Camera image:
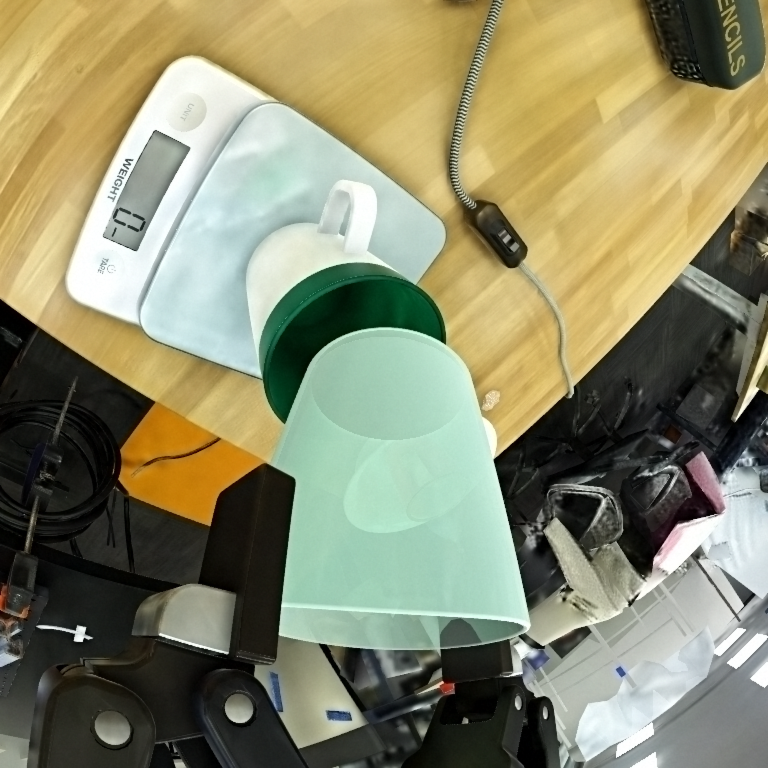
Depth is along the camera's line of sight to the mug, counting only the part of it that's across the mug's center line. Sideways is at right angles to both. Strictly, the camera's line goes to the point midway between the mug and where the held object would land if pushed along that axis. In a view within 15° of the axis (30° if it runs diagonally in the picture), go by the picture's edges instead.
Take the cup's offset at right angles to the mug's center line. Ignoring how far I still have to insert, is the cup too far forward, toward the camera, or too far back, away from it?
It's too far back.
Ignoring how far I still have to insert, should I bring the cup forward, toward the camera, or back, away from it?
I should bring it forward.
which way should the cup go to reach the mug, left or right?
left
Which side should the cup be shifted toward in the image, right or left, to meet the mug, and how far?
Left, 3.6 mm
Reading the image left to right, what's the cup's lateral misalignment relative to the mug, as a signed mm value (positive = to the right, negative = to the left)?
+3.6 mm
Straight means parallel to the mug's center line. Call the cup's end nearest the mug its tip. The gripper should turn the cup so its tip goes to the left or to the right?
So the tip goes to the left.
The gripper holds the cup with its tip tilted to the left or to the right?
The tip is tilted to the right.
